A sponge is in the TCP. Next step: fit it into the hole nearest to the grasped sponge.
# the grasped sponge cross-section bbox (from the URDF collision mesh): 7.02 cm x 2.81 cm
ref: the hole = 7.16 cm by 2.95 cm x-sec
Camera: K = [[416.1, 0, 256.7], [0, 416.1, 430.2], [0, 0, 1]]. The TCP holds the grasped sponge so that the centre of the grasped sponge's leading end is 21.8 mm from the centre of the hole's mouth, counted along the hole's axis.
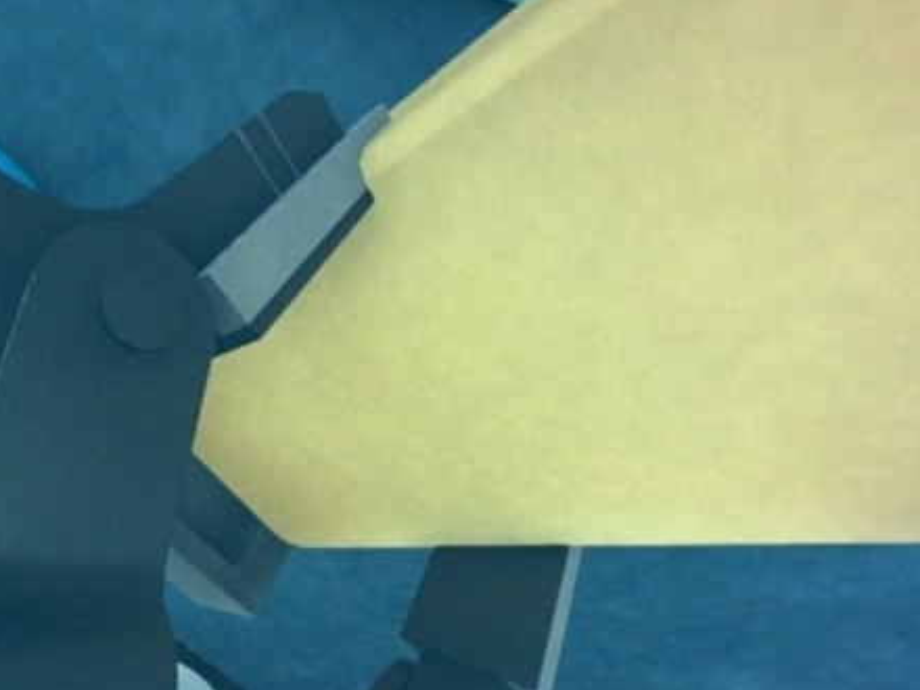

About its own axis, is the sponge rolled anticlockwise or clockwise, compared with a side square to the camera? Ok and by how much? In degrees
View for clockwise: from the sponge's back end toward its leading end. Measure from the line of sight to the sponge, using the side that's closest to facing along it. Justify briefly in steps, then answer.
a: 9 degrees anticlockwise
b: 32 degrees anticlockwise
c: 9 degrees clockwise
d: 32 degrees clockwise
Across its leading end, its midline runs from [143, 336] to [298, 503]
Square to the camera, that would run from [192, 314] to [266, 543]
So it's rolled about 32° anticlockwise
Answer: b
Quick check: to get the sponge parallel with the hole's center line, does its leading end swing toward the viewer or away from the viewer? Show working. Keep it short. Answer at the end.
Leading end at [229, 429]
50 mm back along its center line: [406, 372]
If it were straight, that would be at [400, 382]
The difference has a component of 9.6 px away from the viewer
At about 2.83 px/mm, that's 9.6 / 2.83 = 3.4 mm
Its back end leans asin(3.4 / 50) = 4° that way, so its leading end points toward the viewer
Answer: Away
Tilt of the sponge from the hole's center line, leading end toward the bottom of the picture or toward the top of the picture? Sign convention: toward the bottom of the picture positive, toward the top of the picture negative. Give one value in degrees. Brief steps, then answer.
Leading end at [229, 429]
50 mm back along its center line: [406, 372]
If it were straight, that would be at [400, 382]
The difference has a component of 8.4 px toward the top of the picture
At about 5.64 px/mm, that's 8.4 / 5.64 = 1.5 mm
Its back end leans asin(1.5 / 50) = 2° that way, so its leading end points toward the bottom of the picture
Answer: +2
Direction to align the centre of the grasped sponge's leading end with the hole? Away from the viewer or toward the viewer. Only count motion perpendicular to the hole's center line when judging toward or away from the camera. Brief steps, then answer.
Leading end at [229, 429], hole at [183, 458]
Gap along the axis ≈ 21.8 mm
Pushed straight in, it lands at [187, 441]
Its miss has a component of 7.7 px away from the viewer
Scale that way ≈ 2.88 px/mm
Offset = 7.7 / 2.88 = 2.7 mm
Answer: Toward
